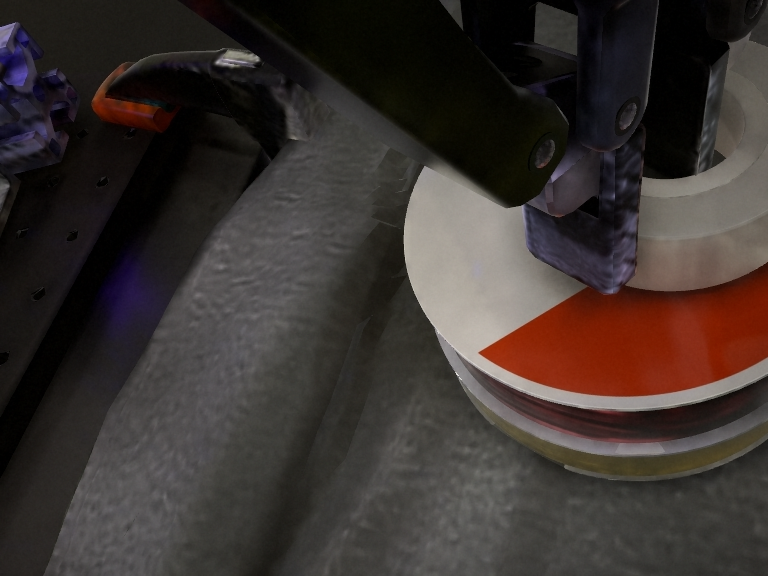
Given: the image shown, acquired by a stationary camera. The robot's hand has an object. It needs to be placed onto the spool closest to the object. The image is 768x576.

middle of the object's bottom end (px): [669, 186]
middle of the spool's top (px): [612, 204]
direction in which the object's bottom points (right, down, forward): [0.31, 0.52, 0.80]
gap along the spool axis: 3 mm
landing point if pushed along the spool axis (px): [668, 194]

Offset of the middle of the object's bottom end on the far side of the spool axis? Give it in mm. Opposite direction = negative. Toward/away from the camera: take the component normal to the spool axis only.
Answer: 2

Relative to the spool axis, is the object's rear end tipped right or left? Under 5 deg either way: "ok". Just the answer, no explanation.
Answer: ok

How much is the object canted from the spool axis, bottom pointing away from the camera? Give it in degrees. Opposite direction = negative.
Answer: 1
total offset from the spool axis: 12 mm
